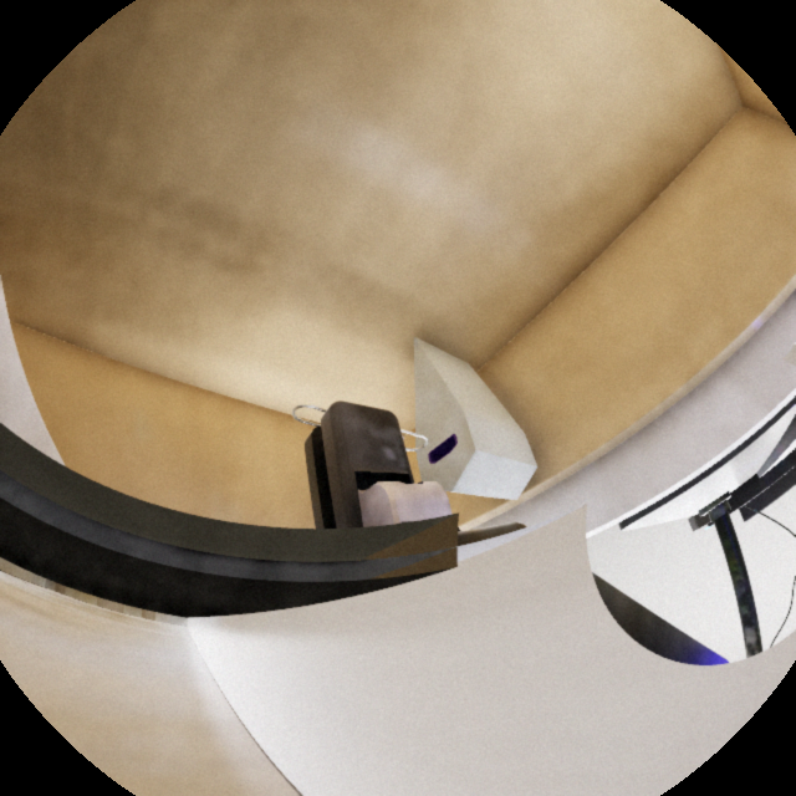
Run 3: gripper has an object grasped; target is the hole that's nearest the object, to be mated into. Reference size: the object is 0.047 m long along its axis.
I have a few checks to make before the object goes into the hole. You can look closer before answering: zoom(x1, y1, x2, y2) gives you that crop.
zoom(350, 380, 480, 510)
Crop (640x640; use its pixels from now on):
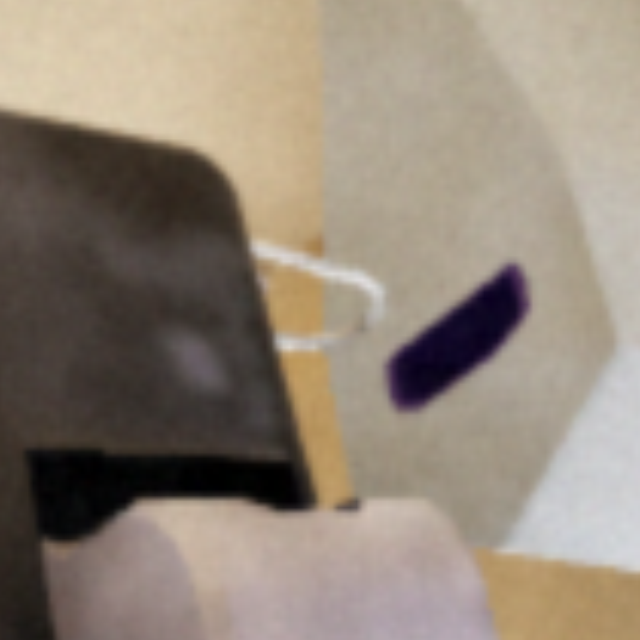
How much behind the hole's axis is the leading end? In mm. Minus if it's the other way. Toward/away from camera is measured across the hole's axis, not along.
-4
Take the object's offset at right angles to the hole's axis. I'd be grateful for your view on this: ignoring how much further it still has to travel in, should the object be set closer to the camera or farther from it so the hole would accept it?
farther
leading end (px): (371, 325)
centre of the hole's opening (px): (456, 344)
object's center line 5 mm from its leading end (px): (316, 309)
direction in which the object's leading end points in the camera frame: [0.81, 0.30, 0.51]
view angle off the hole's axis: 48.9°
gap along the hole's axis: 12 mm
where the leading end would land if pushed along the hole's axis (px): (493, 357)
